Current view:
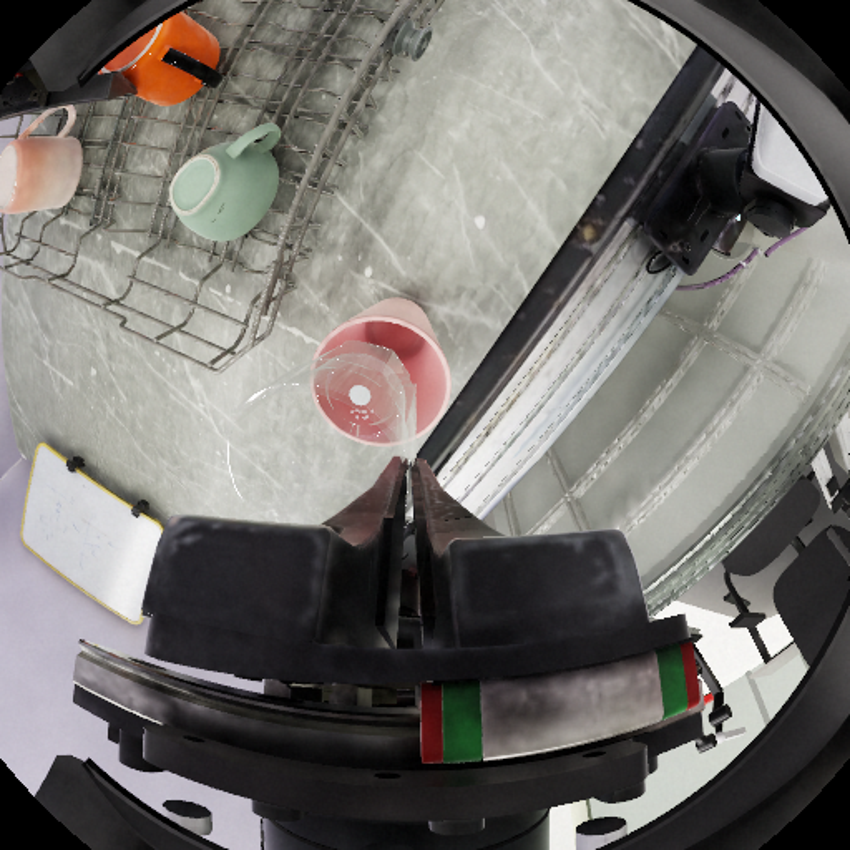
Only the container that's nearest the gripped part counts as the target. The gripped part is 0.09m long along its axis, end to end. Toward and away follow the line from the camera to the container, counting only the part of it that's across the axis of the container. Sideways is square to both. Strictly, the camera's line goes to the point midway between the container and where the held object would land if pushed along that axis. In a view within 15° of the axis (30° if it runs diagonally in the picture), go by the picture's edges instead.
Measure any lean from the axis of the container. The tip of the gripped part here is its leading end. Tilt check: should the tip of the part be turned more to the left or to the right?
left
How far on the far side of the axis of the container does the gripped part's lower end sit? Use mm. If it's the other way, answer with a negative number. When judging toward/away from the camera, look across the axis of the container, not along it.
5.1
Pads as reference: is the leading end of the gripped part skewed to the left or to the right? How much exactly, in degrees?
Right, 6°
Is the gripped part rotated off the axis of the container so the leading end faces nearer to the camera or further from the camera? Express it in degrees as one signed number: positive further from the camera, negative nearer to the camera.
1
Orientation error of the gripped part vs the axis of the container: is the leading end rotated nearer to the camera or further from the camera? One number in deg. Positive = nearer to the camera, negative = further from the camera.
-1
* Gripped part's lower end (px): (362, 391)
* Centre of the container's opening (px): (378, 386)
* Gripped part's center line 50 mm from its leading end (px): (339, 431)
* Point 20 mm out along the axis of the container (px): (374, 401)
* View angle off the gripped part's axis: 27°
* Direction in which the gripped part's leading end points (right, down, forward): [0.08, -0.47, 0.88]
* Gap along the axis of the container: 3.2 mm
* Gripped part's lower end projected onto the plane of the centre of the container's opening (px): (363, 389)
